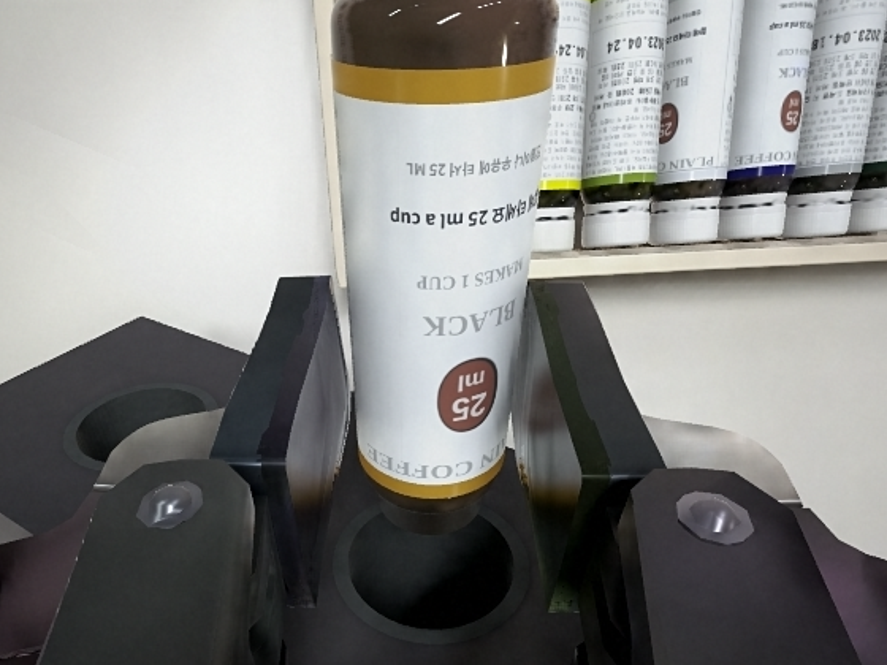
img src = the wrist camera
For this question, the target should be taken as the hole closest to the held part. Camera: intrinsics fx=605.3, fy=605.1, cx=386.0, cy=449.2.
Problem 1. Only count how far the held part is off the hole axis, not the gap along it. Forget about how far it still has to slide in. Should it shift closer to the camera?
Yes
